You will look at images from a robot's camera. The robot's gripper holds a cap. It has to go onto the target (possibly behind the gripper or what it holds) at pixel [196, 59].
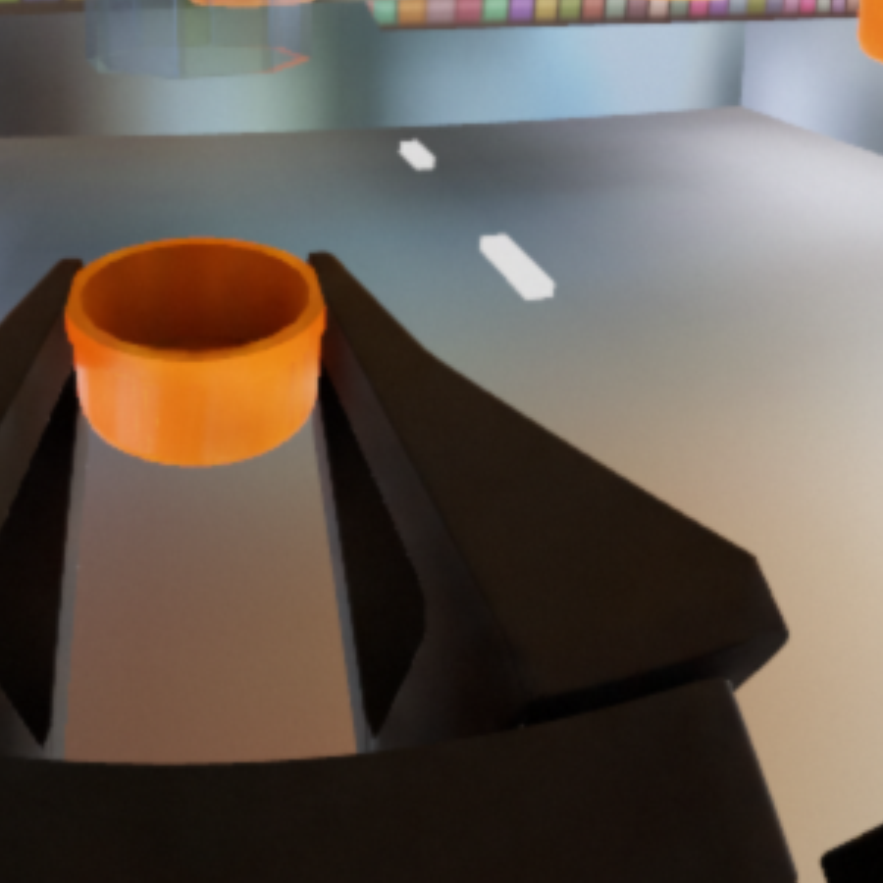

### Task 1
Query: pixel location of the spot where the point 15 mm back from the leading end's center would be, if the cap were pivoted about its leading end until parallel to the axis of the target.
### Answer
(198, 396)
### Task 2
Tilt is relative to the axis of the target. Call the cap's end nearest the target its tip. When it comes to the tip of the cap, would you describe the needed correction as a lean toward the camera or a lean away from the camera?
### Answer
Away
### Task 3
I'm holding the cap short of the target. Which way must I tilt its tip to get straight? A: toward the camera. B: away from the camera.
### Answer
B
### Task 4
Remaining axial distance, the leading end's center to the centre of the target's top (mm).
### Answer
28.0 mm
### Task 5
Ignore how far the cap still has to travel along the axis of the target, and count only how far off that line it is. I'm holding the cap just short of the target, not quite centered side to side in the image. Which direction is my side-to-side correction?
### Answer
Rightward.
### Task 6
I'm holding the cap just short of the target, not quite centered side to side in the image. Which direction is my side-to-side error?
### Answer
Leftward.
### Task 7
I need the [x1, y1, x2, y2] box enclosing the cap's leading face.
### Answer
[63, 237, 326, 361]
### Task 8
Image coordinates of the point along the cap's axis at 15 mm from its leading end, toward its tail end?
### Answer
(198, 392)
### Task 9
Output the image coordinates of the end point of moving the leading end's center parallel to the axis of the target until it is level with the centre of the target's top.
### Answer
(188, 62)
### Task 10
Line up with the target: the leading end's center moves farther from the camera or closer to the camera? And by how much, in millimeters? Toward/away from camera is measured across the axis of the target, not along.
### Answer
Can't tell exactly from this view: somewhere between 0.0 mm and 10.0 mm farther. I'd look again from closer, or from another side.
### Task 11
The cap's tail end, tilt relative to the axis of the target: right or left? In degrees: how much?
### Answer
0°
